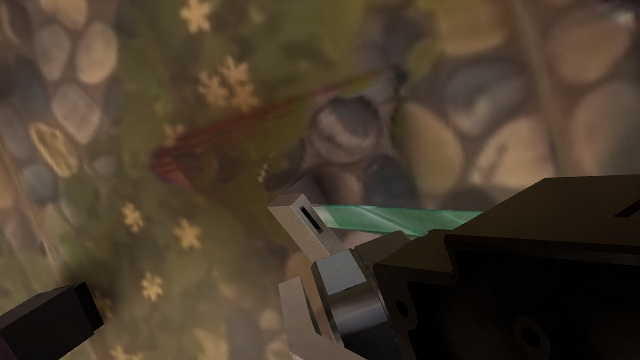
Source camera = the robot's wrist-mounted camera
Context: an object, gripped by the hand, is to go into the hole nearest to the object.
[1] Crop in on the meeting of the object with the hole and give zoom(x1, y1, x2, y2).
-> zoom(270, 180, 370, 280)
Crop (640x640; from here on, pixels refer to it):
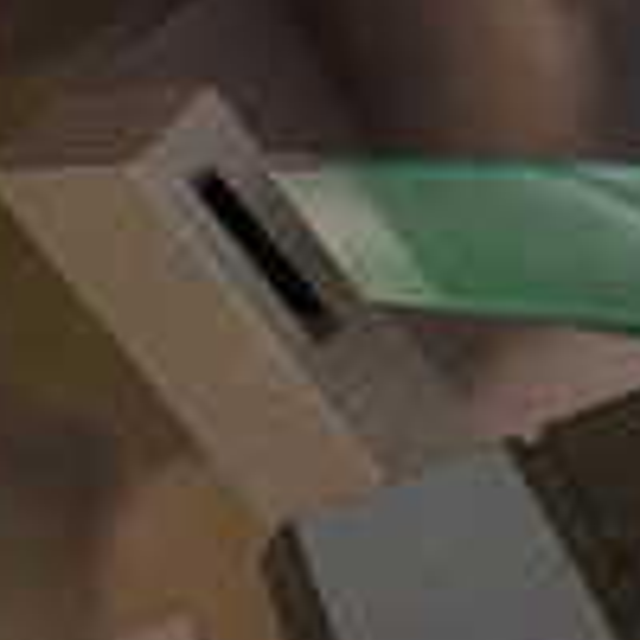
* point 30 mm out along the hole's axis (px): [447, 253]
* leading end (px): [320, 228]

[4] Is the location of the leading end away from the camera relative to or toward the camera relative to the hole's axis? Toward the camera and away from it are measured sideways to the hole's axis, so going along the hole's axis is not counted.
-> away

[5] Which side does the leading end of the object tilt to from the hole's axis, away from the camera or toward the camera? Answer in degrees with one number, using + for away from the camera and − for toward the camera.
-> 6

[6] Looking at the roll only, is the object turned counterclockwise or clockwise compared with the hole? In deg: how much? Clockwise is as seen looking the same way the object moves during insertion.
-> clockwise, 2°
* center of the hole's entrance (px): [265, 255]
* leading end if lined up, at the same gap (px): [282, 254]
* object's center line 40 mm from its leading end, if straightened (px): [575, 222]
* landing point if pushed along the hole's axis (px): [302, 228]
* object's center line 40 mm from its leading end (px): [530, 250]

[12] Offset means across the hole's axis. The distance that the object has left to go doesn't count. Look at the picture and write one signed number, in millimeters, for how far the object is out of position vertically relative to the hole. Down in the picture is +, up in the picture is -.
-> -2.2 mm
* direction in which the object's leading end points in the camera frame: [-0.39, 0.00, 0.92]

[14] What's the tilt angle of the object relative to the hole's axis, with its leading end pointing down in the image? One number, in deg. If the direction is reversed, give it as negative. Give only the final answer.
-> -3

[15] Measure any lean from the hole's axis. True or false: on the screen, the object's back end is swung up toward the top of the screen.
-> False
